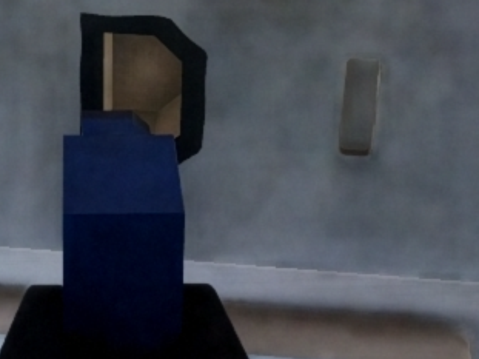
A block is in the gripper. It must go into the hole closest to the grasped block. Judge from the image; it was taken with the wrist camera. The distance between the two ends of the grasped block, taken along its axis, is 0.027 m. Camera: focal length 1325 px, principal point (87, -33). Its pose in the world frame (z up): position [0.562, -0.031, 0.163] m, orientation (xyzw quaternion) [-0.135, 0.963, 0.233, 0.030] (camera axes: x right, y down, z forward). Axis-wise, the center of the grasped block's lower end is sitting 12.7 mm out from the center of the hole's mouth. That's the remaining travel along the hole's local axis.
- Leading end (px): (115, 173)
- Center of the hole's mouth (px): (141, 98)
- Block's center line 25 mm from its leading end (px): (121, 294)
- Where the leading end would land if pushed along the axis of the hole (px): (125, 115)
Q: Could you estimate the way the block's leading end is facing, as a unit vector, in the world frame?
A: [0.10, 0.13, -0.99]
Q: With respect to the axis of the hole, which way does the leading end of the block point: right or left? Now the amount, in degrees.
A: Left, 6°
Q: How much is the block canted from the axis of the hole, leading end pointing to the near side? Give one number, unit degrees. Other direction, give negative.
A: -7
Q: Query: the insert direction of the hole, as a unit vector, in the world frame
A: [0.00, 0.00, -1.00]
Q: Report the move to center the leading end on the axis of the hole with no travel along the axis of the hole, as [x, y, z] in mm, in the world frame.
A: [-1.3, -3.1, 0.0]
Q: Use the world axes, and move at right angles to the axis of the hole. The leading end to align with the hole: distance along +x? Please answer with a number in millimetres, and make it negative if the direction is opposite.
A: -1.3
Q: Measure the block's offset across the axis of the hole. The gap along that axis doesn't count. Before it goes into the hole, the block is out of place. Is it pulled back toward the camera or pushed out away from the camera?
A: Pushed out
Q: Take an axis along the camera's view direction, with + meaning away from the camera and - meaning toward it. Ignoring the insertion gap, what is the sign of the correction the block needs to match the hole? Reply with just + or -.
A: -
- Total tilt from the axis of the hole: 9°
